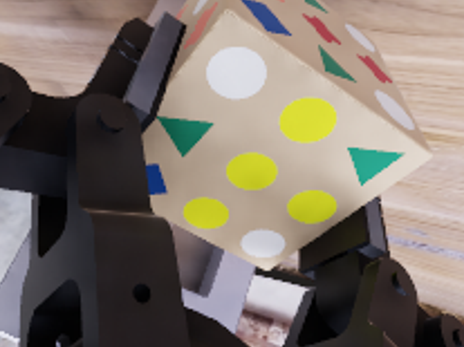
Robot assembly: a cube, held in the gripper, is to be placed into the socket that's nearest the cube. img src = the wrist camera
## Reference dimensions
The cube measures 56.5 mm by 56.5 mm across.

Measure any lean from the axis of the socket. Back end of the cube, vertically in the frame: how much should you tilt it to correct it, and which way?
22°, down
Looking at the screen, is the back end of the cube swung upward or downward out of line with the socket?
upward
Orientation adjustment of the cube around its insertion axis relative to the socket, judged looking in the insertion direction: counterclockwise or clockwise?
clockwise
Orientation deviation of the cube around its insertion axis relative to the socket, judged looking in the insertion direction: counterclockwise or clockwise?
counterclockwise
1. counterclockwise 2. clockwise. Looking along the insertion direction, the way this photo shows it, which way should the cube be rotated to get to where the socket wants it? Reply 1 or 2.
2
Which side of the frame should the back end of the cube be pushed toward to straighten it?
Left
